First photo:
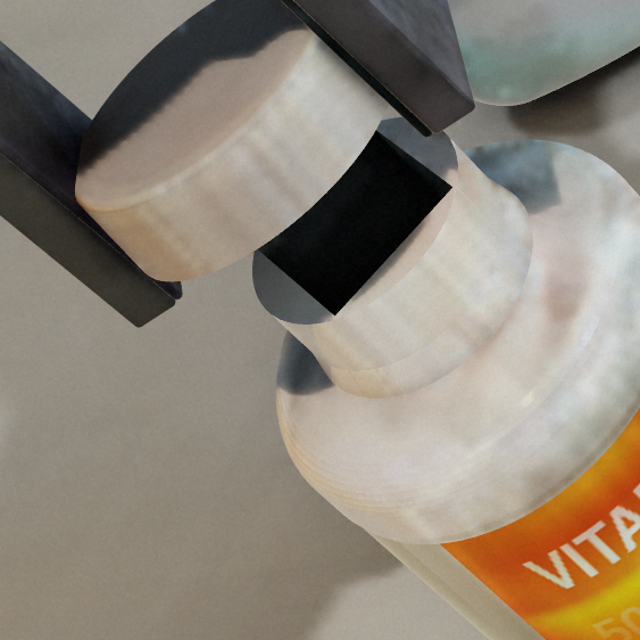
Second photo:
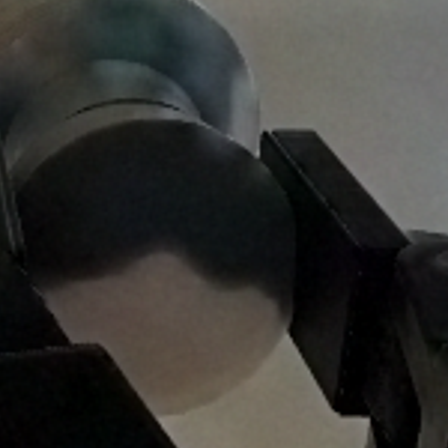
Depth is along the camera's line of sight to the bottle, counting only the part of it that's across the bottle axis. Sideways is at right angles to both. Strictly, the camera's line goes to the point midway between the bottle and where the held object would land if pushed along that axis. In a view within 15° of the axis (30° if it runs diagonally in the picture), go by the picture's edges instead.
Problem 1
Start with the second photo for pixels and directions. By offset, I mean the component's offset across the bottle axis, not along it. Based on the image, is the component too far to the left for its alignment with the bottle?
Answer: Yes
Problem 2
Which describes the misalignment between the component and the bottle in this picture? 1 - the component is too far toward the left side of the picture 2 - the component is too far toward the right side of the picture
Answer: 1
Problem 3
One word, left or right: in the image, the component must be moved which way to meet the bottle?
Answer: right
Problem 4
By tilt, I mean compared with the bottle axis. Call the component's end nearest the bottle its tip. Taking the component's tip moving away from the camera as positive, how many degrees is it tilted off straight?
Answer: 11°
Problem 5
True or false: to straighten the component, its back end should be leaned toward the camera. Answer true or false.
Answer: false
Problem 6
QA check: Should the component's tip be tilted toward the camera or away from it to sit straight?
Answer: The tip should be tilted 11° toward the camera.
